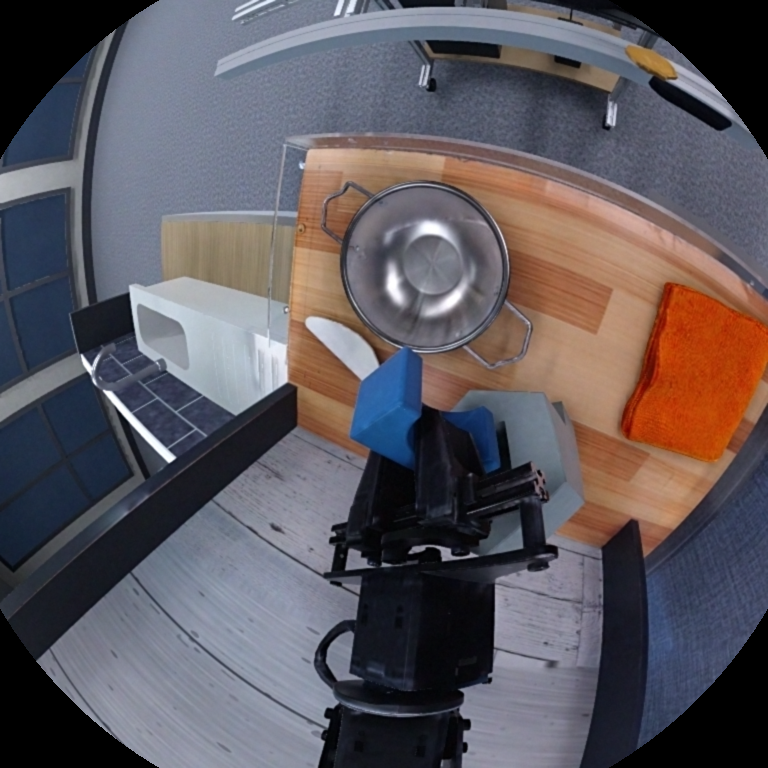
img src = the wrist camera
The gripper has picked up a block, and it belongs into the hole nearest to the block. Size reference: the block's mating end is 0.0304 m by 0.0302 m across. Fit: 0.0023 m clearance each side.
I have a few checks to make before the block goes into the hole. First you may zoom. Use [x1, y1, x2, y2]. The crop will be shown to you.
[350, 330, 590, 570]
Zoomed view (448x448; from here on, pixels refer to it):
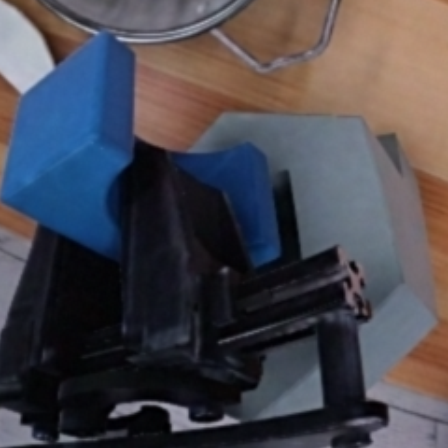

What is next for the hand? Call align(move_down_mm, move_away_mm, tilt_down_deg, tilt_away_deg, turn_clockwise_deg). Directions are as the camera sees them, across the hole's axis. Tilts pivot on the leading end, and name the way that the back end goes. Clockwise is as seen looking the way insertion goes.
align(2.8, -2.8, -2, -5, 2)

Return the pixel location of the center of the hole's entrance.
[238, 247]

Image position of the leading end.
[227, 226]

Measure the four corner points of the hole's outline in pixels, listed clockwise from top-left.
[181, 211], [288, 167], [307, 290], [184, 325]

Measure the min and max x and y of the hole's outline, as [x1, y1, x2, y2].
[181, 167, 307, 325]

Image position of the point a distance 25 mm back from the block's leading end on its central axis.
[164, 185]

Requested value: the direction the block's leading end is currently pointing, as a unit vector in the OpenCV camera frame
[0.75, 0.51, 0.43]

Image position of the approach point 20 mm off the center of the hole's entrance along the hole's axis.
[196, 218]

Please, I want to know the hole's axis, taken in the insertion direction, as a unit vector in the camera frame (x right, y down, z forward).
[0.70, 0.51, 0.50]

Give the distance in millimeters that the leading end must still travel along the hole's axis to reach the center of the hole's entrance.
5.4 mm

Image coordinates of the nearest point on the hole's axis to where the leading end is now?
[227, 240]

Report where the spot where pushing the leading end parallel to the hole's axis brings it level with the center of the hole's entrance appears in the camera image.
[237, 233]
